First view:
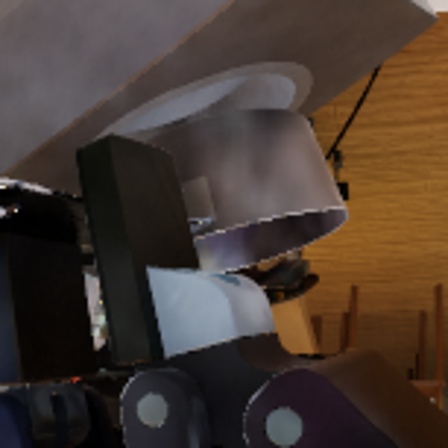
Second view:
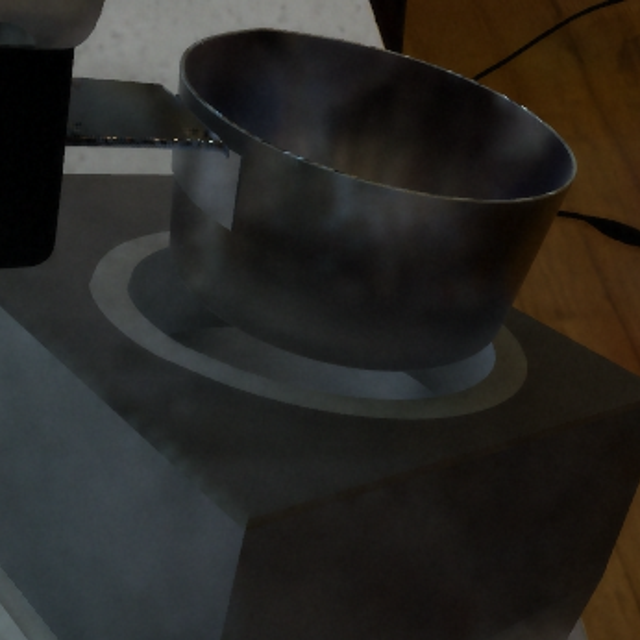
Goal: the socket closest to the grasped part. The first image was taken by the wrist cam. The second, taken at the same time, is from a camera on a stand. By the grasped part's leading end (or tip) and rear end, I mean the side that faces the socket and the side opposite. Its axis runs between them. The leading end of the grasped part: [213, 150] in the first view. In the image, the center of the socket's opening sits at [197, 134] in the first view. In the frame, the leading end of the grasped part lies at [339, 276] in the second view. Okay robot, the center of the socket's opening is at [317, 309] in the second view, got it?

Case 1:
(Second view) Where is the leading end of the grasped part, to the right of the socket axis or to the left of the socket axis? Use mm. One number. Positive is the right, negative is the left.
+2
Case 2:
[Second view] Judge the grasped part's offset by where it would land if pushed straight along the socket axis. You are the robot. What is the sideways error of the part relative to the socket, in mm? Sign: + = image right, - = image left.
+2 mm
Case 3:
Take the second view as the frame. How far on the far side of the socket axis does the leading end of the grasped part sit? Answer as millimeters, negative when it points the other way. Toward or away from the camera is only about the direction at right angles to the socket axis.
+3
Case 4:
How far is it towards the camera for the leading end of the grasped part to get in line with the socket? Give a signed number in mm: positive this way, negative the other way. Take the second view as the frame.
+3
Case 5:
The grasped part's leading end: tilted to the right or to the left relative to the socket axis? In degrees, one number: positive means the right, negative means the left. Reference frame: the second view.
-1.1
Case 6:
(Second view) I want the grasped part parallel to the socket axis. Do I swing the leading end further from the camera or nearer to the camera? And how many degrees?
Nearer, 8.7°
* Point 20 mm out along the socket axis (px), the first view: [227, 202]
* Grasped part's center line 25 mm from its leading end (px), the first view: [236, 241]
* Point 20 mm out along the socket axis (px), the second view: [346, 182]
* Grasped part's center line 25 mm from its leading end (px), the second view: [380, 122]
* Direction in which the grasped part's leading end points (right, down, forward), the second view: [-0.26, 0.83, 0.50]
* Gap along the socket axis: 5 mm
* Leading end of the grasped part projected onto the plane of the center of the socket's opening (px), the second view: [332, 305]
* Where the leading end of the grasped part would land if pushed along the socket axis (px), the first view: [206, 134]
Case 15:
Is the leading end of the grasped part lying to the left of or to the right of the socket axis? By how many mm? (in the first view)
Right, 2 mm
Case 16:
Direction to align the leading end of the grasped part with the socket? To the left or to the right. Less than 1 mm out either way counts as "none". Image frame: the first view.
Left
